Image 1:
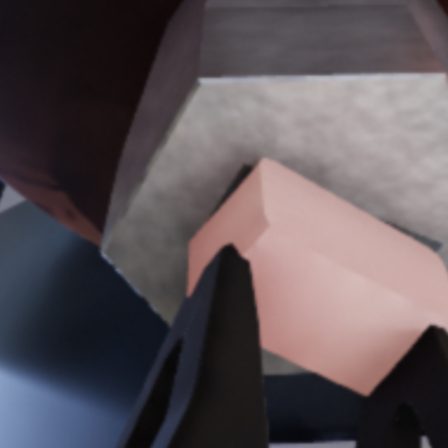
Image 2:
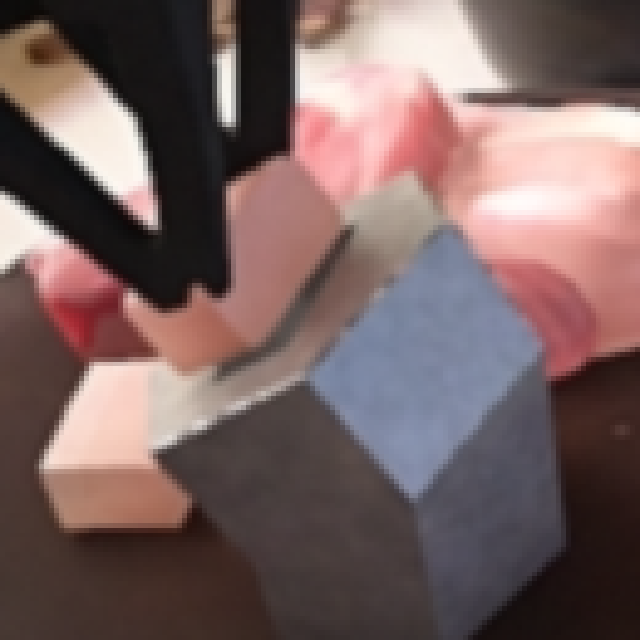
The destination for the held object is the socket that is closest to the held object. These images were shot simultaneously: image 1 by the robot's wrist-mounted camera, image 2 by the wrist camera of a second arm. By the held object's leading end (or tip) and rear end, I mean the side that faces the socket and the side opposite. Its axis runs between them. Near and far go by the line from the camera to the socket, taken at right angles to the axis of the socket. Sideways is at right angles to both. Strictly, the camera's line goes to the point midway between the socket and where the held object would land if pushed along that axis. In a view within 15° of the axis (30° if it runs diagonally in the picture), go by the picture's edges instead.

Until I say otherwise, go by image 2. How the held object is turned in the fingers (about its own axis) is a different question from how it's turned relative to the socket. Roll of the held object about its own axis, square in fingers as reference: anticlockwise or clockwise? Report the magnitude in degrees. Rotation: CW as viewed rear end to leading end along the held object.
clockwise, 9.9°

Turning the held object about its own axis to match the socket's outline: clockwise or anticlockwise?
anticlockwise

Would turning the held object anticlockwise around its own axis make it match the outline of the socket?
yes

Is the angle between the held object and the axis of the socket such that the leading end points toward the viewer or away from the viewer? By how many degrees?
toward, 0.2°
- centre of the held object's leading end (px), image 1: [318, 245]
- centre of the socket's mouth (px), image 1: [318, 248]
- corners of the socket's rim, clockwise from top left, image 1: [248, 156], [444, 244], [377, 323], [188, 249]
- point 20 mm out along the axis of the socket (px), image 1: [332, 329]
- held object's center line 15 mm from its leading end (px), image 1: [329, 305]
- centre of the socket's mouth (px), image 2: [283, 300]
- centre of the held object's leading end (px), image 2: [266, 301]
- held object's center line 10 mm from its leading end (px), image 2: [233, 261]
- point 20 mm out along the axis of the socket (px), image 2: [216, 220]
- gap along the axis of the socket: 2.1 mm
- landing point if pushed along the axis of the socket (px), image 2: [273, 309]
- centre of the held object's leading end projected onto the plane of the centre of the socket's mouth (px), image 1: [317, 237]
